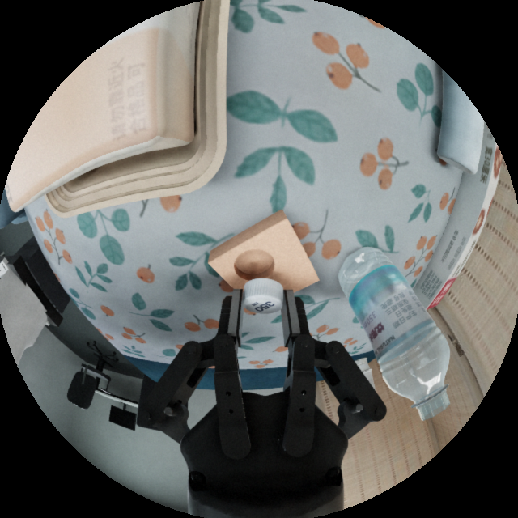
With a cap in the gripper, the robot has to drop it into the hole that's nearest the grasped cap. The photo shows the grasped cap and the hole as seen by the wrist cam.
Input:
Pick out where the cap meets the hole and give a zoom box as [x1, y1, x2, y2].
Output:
[200, 240, 310, 350]
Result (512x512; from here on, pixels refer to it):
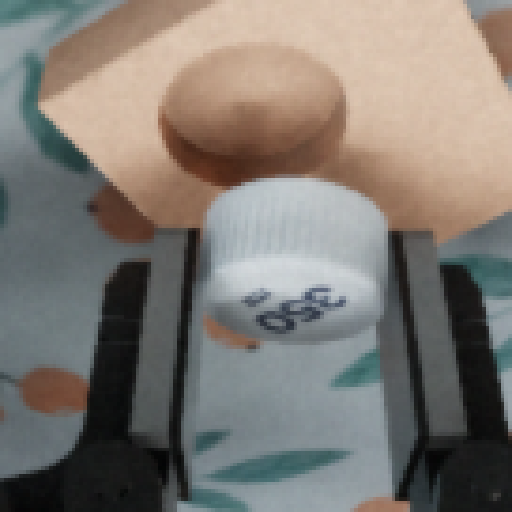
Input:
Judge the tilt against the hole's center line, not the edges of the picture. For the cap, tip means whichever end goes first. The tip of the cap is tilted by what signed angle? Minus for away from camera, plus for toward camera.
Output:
+11°
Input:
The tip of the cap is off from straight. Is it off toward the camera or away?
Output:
toward
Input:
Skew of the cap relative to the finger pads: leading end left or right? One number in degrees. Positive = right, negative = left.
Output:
4
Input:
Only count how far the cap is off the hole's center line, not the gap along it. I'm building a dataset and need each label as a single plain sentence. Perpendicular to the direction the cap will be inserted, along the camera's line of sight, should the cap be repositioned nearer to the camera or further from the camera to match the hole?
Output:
It should be repositioned nearer to the camera.
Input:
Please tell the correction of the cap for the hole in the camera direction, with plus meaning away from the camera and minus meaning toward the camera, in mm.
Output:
-10.2 mm
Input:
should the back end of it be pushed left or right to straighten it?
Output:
right
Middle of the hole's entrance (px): (253,121)
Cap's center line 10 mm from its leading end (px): (292,283)
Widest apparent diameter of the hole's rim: 190 px
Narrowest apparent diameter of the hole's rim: 148 px
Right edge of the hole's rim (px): (348,109)
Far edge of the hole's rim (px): (263,189)
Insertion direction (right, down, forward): [-0.09, -0.60, 0.79]
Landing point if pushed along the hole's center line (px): (286,162)
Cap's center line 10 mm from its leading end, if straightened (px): (302,275)
